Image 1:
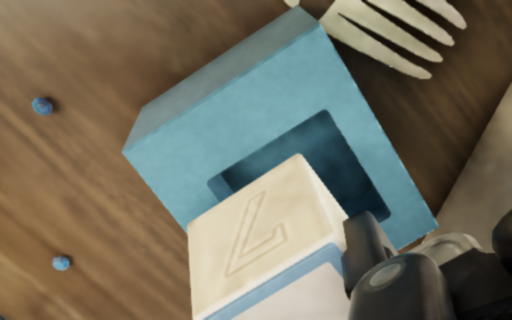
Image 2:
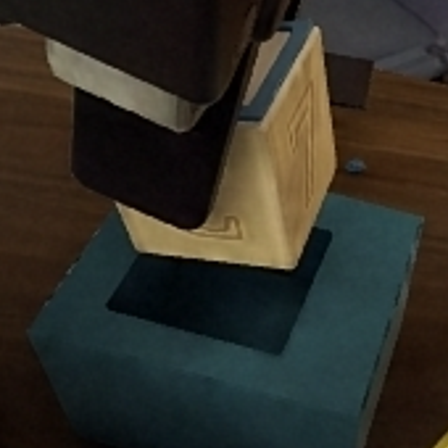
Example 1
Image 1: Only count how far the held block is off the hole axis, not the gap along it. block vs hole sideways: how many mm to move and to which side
7 mm, right
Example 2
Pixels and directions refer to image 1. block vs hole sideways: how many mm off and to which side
7 mm, left
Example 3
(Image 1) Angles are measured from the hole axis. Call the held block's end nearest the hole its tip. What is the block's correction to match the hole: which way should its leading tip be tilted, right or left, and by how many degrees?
Right, 3 degrees
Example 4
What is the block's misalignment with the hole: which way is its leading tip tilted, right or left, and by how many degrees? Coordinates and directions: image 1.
Left, 3 degrees
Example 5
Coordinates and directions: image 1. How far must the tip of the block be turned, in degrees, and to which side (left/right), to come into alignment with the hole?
3 degrees, right
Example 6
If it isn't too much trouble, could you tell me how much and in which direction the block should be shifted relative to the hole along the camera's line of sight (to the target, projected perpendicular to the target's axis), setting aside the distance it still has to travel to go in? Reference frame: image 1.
2 mm toward the camera
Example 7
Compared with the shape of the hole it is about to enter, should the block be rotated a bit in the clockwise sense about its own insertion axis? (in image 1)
Yes
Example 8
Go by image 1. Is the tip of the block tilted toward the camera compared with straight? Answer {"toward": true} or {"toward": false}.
{"toward": true}
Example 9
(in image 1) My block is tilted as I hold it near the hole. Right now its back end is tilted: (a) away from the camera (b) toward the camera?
a
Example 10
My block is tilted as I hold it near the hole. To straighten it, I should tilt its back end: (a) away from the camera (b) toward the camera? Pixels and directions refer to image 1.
b
